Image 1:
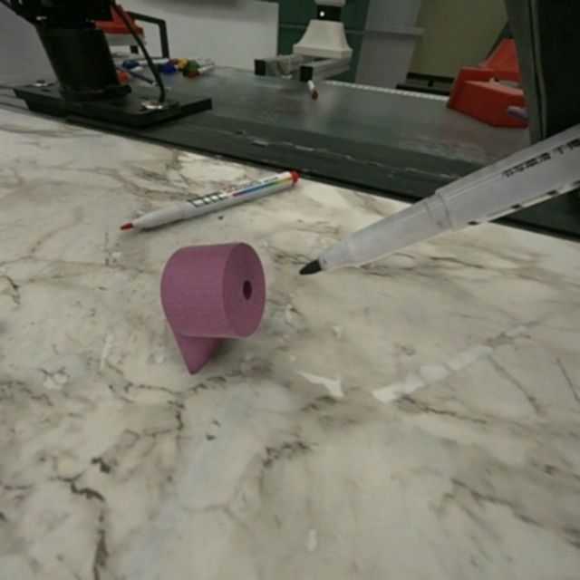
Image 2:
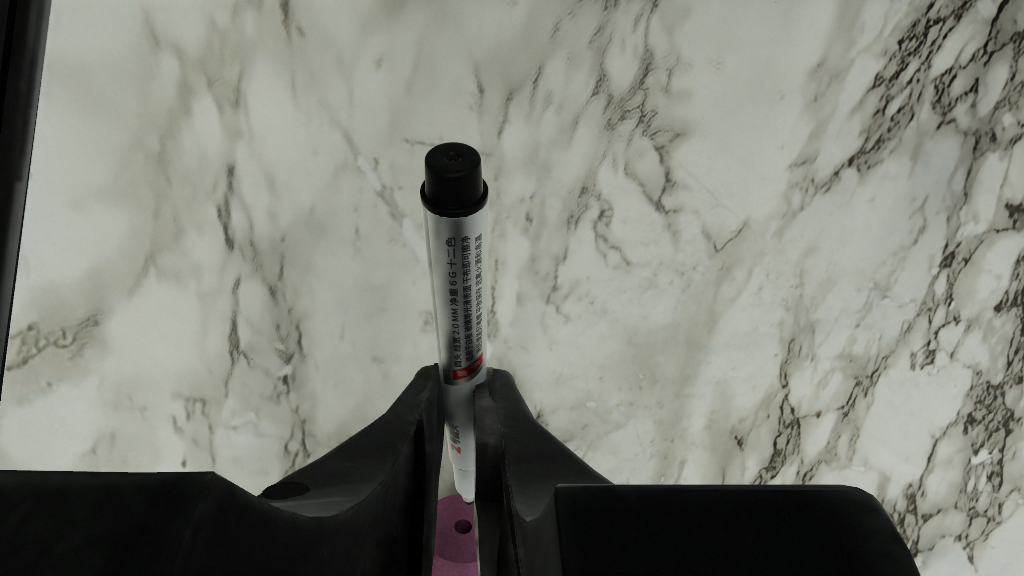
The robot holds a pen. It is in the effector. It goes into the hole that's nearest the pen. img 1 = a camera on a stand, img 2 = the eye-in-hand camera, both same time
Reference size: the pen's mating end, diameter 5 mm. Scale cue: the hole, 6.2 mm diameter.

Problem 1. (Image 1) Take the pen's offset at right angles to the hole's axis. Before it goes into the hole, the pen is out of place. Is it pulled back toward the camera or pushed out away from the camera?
Pulled back
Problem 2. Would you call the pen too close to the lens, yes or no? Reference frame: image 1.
Yes
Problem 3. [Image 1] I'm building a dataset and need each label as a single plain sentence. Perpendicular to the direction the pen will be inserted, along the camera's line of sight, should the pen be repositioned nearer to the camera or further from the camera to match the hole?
It should be repositioned further from the camera.
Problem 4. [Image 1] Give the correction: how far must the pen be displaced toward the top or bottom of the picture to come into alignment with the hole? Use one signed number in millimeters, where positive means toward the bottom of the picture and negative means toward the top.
+4 mm
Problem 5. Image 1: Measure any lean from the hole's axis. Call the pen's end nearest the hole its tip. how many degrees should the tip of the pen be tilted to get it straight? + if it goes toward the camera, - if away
+9°
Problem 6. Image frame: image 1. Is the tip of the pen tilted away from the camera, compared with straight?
Yes
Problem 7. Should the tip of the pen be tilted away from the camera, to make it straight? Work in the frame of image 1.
No
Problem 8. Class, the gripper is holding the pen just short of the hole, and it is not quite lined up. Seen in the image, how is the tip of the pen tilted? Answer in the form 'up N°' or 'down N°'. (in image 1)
down 19°
